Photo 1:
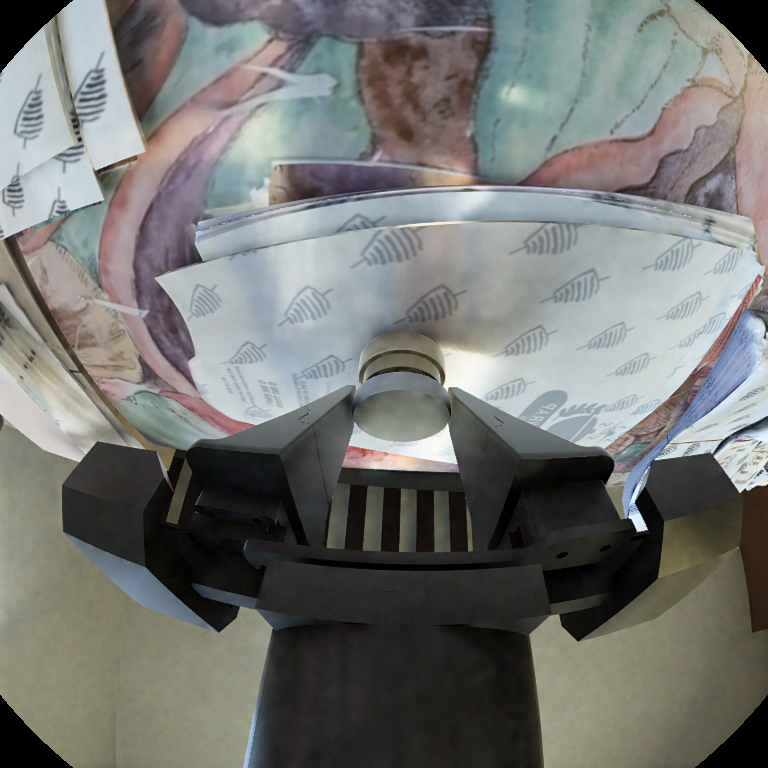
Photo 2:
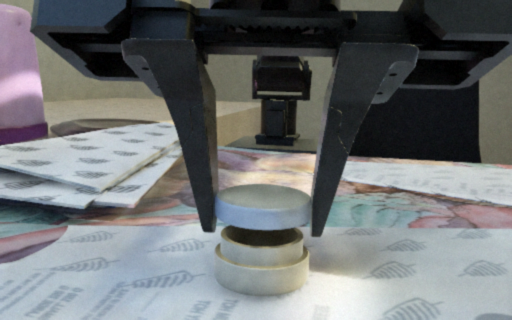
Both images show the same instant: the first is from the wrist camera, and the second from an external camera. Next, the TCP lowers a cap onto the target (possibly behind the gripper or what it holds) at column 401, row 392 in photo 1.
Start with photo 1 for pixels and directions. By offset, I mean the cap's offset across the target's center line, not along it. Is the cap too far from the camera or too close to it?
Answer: Too close to the camera, by 3 mm.
